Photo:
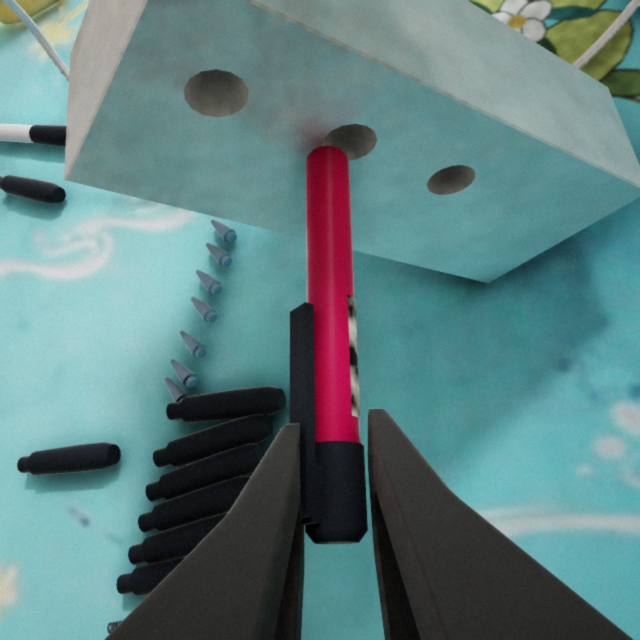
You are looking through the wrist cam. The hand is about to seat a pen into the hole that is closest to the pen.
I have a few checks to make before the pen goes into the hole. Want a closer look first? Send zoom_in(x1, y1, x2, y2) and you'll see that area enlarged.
zoom_in(200, 90, 420, 310)
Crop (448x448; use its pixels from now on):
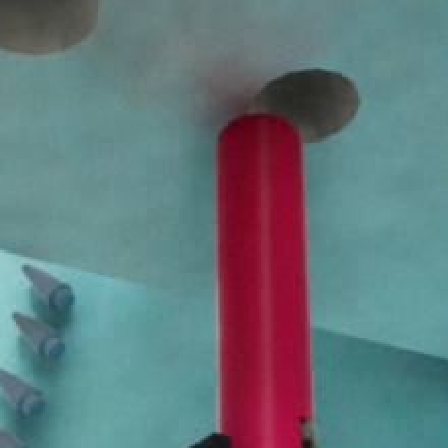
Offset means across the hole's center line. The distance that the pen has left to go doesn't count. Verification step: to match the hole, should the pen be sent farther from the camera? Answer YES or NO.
NO
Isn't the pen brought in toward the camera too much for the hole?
No
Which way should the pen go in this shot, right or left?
It should go right.
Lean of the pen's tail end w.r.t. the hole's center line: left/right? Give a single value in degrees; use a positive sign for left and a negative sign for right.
6
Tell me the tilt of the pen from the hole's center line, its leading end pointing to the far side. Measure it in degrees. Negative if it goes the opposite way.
1
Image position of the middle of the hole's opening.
(304, 108)
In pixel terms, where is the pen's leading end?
(258, 139)
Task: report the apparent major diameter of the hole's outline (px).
113
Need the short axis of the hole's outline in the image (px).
72
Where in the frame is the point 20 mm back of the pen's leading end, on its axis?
(262, 290)
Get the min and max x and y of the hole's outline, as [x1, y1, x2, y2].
[249, 69, 359, 144]
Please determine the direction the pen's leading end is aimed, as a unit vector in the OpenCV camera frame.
[-0.02, -0.92, 0.40]
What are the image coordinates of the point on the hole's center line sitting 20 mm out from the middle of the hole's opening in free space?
(331, 257)
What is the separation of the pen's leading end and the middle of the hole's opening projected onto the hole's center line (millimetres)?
2
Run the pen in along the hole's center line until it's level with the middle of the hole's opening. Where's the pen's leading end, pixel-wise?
(256, 123)
